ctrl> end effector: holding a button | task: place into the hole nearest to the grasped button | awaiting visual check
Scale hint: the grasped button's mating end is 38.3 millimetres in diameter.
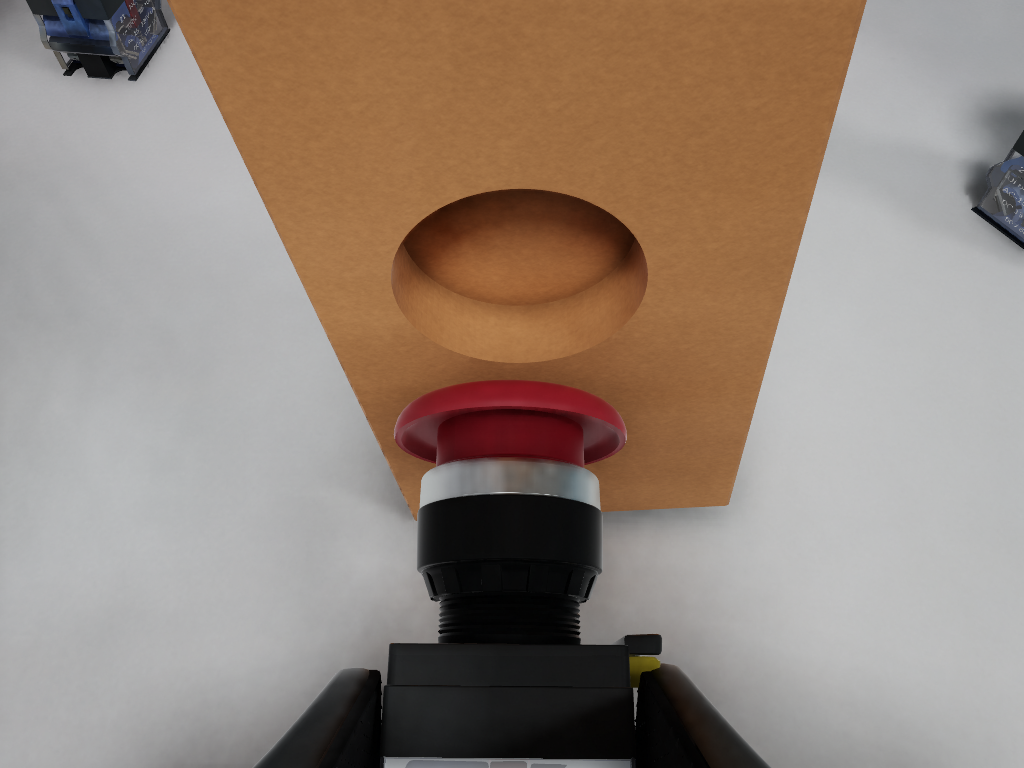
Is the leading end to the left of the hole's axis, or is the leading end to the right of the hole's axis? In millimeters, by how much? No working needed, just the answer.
Left, 1.6 mm
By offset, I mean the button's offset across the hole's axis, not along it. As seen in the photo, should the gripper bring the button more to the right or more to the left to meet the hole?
It should bring it more to the right.
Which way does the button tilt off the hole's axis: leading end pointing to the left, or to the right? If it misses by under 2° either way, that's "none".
none
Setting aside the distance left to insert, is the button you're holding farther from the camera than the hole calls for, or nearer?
Farther
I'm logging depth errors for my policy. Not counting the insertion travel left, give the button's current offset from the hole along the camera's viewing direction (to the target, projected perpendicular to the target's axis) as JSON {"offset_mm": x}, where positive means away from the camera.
{"offset_mm": 19.7}
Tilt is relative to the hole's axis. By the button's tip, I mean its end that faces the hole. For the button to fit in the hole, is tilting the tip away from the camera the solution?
Yes
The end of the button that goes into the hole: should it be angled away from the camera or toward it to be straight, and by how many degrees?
Away from the camera, 14.2°
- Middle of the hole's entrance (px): (519,287)
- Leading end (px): (510,409)
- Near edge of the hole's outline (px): (519,188)
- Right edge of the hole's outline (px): (646,286)
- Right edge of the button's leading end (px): (614,410)
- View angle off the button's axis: 71.3°
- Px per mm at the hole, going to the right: 6.5
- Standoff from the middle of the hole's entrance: 9.8 mm
